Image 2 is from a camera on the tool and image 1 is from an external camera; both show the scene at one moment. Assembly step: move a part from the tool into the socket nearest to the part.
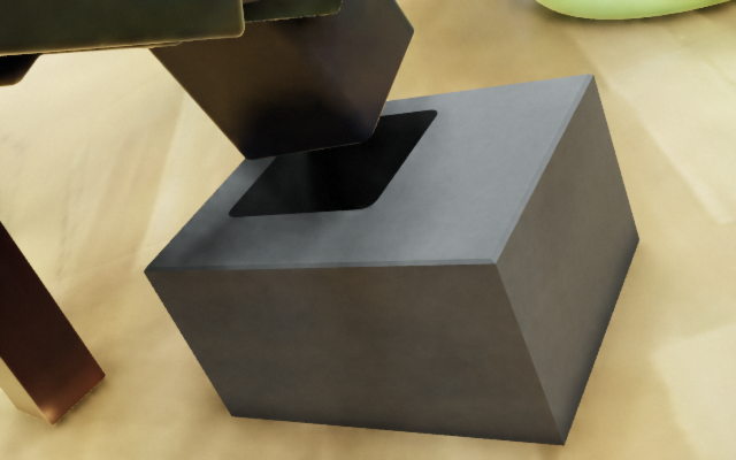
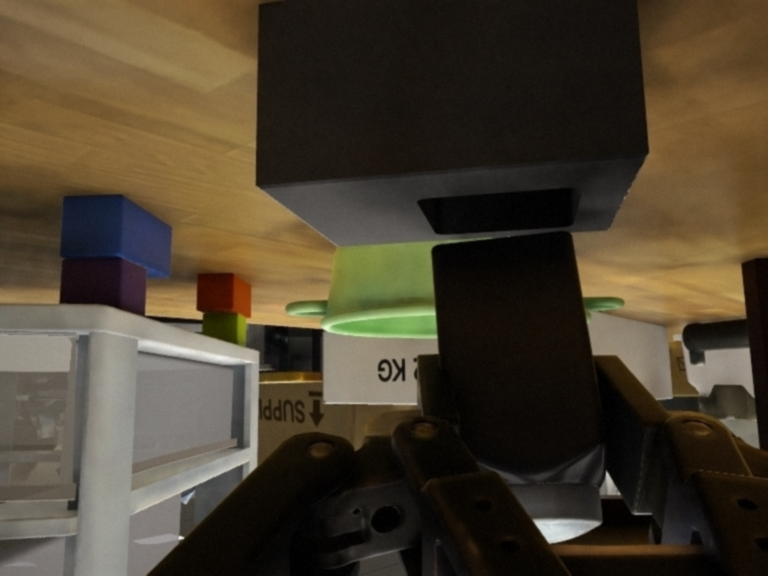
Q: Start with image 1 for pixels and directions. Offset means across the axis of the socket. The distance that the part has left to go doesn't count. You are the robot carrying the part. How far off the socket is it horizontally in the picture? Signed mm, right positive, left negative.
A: +5.5 mm

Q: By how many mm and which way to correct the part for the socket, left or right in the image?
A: 5.5 mm left

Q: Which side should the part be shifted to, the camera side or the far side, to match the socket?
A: The camera side, 6.8 mm.

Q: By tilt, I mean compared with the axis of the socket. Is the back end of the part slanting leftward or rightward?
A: It slants leftward.

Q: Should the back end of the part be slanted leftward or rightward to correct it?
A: It should be slanted rightward.

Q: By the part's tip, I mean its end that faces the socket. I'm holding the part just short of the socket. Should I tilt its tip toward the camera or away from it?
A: Toward the camera.

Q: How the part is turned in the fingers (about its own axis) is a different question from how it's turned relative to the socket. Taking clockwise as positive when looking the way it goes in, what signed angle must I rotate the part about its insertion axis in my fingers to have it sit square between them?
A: 11°

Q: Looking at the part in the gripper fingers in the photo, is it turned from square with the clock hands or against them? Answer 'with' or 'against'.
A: against
